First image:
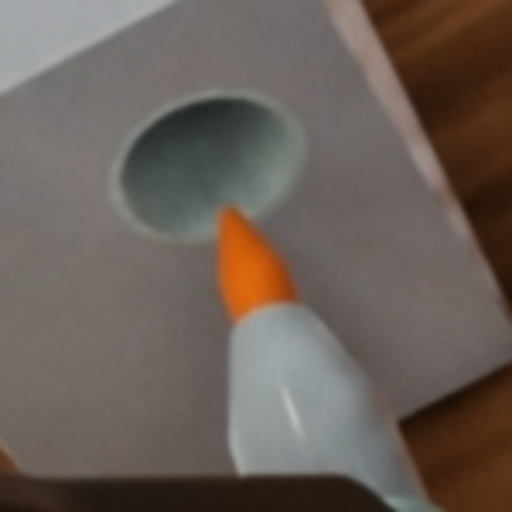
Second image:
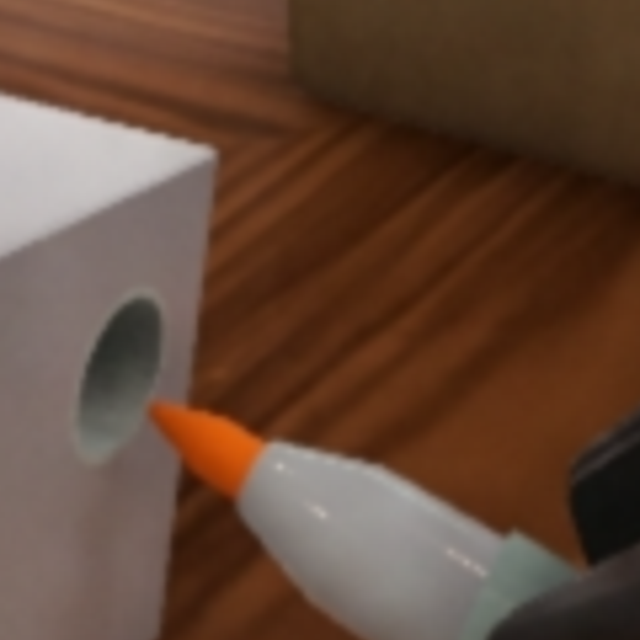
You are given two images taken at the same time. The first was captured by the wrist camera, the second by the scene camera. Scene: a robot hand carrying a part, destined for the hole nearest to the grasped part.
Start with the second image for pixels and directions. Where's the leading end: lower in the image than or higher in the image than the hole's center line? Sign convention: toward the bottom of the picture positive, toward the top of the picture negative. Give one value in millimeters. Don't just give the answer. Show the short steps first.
Leading end at (148, 405), hole at (122, 375)
Gap along the axis ≈ 2.4 mm
Pushed straight in, it lands at (119, 394)
Its miss has a component of 18.4 px toward the bottom of the picture
Scale that way ≈ 13.83 px/mm
Offset = 18.4 / 13.83 = 1.3 mm
=> 1.3

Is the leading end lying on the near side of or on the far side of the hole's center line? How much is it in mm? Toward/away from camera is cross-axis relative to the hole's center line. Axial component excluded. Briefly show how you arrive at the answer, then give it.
The second image: leading end at (148, 405), hole at (122, 375)
The first image: leading end at (226, 206), hole at (208, 167)
Let g be the gap along the axis, d the offset away from the second image's camera, and s the offset downward in the second image
s ≈ 1.3 mm
In the second image it looks 2.5 mm out along the axis: 0.91 g + 0.42 d = 2.5
In the first image it looks 0.2 mm across the axis (right is positive): 0.92 d - 0.4 s = 0.2
Solving: g = 2.4 mm, d = 0.8 mm
=> 0.8 mm to the far side

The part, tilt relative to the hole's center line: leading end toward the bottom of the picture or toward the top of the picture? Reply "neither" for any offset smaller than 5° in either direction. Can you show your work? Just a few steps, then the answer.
Leading end at (148, 405)
20 mm back along its center line: (392, 563)
If it were straight, that would be at (414, 505)
The difference has a component of 63.1 px toward the bottom of the picture
At about 15.66 px/mm, that's 63.1 / 15.66 = 4.0 mm
Its tail end leans asin(4.0 / 20) = 12° that way, so its leading end points toward the top of the picture
=> Up

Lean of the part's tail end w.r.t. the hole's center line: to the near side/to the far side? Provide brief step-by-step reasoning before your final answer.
If it were straight, the part would be seen about 67° from end-on
It's seen about 72° from end-on
Its tail end leans 72 - 67 = 5° to the far side, so its leading end points to the near side
=> Far side

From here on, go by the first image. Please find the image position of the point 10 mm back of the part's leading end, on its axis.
(273, 335)

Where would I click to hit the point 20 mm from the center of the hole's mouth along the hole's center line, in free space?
(295, 390)

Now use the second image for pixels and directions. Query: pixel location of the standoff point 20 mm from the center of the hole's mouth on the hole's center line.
(383, 471)

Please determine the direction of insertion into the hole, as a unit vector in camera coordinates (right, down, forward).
[-0.87, -0.25, 0.43]

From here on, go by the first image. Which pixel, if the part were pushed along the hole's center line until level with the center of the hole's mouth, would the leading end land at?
(216, 182)
